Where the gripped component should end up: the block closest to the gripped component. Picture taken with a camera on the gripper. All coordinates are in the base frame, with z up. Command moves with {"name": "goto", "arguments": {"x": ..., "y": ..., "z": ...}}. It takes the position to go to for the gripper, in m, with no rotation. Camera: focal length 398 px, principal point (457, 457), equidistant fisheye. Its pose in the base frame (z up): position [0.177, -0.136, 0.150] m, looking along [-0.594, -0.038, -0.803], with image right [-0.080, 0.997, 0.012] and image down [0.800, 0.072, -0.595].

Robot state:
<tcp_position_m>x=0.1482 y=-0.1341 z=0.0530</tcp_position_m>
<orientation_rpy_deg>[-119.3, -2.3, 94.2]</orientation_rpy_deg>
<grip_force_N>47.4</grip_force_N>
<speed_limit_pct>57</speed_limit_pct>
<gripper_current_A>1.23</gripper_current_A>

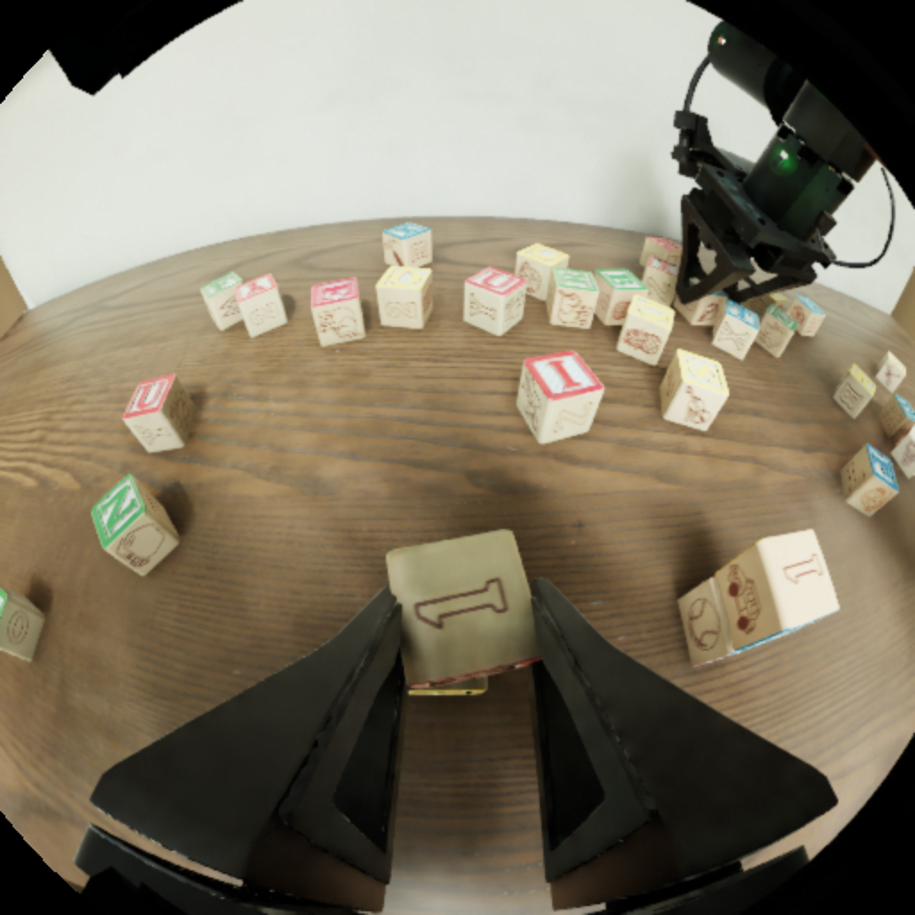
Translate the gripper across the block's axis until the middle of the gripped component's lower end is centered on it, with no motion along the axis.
{"name": "goto", "arguments": {"x": 0.1513, "y": -0.1413, "z": 0.0530}}

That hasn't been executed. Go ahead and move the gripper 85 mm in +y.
{"name": "goto", "arguments": {"x": 0.1482, "y": -0.0491, "z": 0.0530}}
